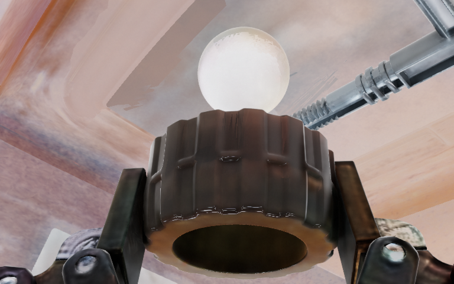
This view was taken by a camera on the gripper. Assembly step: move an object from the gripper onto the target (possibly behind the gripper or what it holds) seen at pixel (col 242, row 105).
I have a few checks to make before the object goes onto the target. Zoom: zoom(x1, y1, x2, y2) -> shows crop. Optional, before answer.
zoom(80, 4, 360, 284)
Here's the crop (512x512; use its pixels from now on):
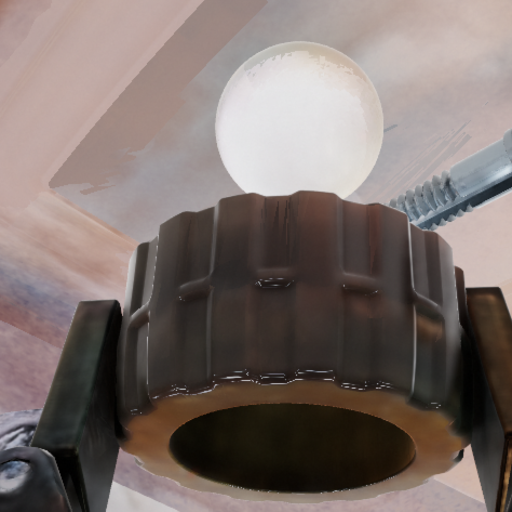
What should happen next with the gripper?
Swing the object's tail end 7° towards the camera, pivoting on its leading end. Then push it straight on.
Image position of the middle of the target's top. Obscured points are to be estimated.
(296, 185)
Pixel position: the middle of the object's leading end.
(294, 288)
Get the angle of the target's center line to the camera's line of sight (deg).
45°
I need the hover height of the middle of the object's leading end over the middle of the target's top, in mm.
27.0 mm
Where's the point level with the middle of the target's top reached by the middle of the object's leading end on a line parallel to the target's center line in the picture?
(299, 184)
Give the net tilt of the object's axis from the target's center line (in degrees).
8°
